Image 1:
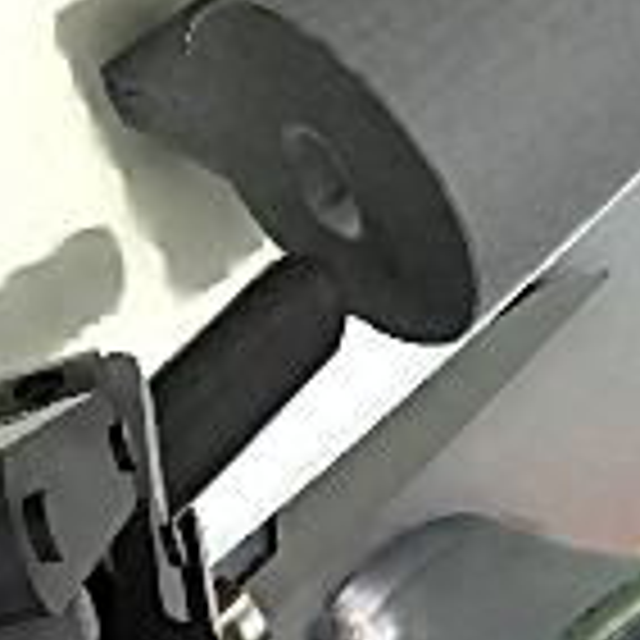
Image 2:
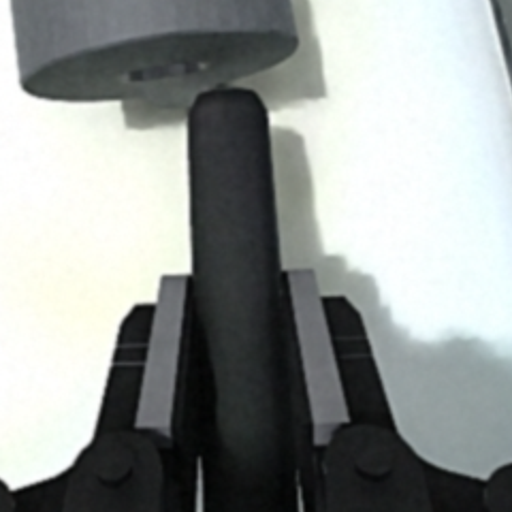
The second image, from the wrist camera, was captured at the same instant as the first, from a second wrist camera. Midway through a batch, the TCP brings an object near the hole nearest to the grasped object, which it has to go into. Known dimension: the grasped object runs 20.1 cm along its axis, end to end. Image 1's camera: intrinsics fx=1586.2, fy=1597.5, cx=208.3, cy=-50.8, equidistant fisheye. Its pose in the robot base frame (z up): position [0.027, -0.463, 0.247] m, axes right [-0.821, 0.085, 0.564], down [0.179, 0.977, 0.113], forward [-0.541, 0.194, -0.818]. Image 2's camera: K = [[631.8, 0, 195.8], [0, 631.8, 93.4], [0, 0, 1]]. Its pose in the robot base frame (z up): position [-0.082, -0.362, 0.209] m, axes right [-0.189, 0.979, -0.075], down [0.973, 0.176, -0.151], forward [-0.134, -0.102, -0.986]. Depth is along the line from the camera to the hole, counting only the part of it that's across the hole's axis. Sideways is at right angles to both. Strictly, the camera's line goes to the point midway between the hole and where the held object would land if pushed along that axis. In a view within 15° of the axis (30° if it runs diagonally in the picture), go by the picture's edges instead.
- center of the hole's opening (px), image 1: (322, 182)
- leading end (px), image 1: (325, 285)
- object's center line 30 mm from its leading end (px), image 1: (201, 410)
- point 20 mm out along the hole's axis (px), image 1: (221, 263)
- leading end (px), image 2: (225, 93)
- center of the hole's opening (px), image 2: (162, 72)
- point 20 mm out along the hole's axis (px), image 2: (176, 162)
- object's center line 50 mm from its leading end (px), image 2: (241, 344)
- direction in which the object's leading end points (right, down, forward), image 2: [-0.04, -0.91, 0.40]
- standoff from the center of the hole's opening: 7 mm
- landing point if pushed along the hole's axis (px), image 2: (220, 60)
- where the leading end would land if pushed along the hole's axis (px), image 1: (361, 255)
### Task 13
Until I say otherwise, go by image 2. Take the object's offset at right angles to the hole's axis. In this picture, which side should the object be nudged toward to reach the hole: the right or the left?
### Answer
It should be nudged toward the left.
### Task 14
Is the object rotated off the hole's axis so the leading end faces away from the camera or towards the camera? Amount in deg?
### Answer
away, 15°
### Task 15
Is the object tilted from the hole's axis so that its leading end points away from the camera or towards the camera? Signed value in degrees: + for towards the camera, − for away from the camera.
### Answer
-15
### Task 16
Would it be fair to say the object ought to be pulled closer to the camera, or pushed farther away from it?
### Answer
pushed
